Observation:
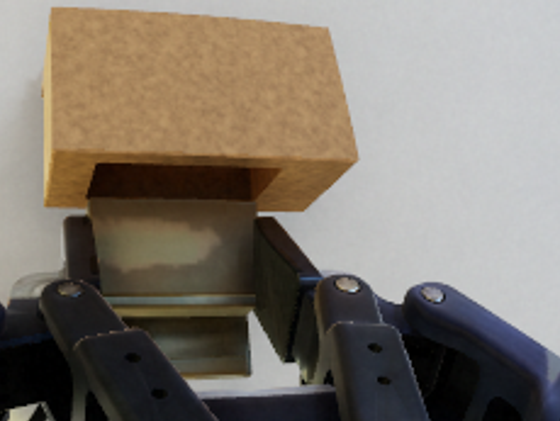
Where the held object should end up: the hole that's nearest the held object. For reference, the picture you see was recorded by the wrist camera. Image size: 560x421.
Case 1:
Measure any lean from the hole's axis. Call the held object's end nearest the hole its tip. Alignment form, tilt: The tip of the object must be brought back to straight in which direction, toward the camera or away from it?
The tip must be brought back 2° toward the camera.
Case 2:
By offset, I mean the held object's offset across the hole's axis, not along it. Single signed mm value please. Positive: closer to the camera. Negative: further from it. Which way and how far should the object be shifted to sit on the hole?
9.4
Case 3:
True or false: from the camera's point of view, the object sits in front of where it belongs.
False
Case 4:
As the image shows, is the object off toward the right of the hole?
No
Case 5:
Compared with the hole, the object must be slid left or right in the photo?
Right
